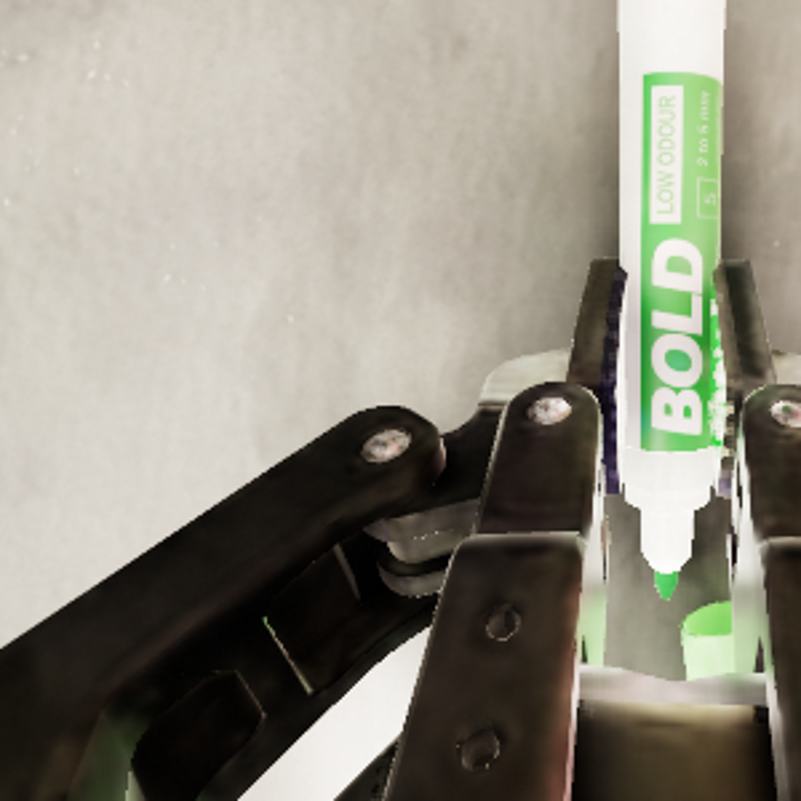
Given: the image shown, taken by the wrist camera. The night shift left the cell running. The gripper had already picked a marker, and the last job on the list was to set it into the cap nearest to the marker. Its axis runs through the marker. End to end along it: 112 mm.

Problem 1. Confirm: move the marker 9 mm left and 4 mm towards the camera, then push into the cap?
Not yet. That move goes the wrong way. Swing the marker's back end 12 degrees left and 9 degrees away from the camera, pivoting on its leading end. Shift the marker 9 mm right and 4 mm towards the camera. Then slide it straight in.
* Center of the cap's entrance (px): (721, 618)
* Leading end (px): (666, 597)
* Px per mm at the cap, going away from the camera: 2.3
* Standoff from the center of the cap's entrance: 4 mm
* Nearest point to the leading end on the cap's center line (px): (716, 594)
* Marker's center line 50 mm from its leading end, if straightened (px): (610, 335)
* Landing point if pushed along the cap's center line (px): (671, 620)
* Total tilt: 15 degrees
